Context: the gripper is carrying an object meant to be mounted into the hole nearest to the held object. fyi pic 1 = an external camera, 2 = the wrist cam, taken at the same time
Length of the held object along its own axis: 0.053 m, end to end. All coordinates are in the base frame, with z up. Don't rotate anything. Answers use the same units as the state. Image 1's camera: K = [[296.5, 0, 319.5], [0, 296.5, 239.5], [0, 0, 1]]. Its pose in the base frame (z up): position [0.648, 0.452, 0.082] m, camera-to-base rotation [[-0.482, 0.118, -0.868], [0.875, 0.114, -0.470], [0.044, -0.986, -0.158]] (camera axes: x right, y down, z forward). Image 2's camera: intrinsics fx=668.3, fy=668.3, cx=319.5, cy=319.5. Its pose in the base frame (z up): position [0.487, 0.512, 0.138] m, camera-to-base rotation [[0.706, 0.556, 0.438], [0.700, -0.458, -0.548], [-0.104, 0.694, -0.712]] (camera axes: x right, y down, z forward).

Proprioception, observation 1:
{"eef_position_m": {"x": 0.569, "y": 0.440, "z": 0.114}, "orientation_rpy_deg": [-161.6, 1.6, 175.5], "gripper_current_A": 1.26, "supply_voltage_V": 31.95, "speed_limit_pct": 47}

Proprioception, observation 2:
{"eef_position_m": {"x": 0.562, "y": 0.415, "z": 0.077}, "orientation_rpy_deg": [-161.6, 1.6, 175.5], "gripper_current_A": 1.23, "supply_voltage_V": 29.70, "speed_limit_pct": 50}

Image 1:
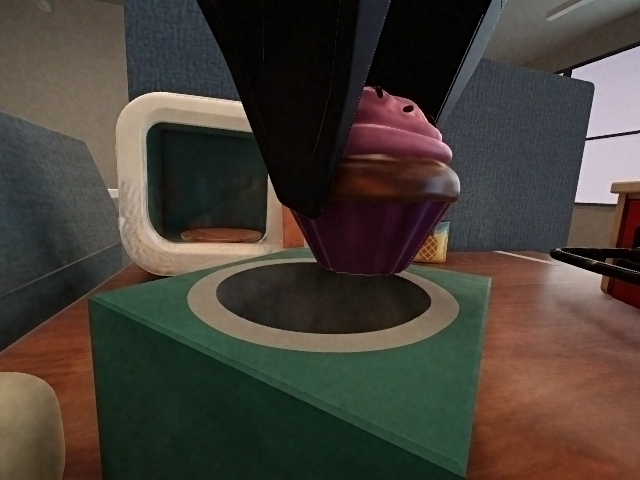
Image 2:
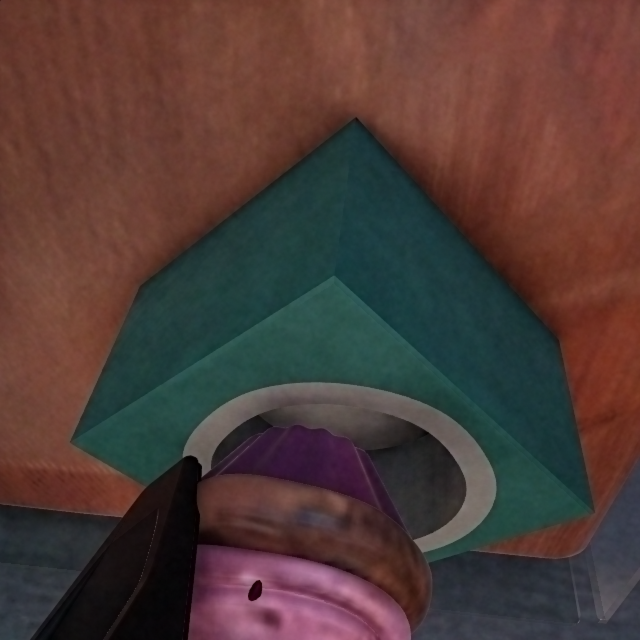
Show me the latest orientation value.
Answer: [-161.6, 1.6, 175.5]

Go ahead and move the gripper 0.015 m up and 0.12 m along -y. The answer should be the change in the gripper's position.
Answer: {"x": 0.000, "y": -0.120, "z": 0.015}

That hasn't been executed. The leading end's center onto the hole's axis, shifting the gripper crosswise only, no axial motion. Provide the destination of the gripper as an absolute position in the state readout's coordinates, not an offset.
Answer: {"x": 0.576, "y": 0.409, "z": 0.077}
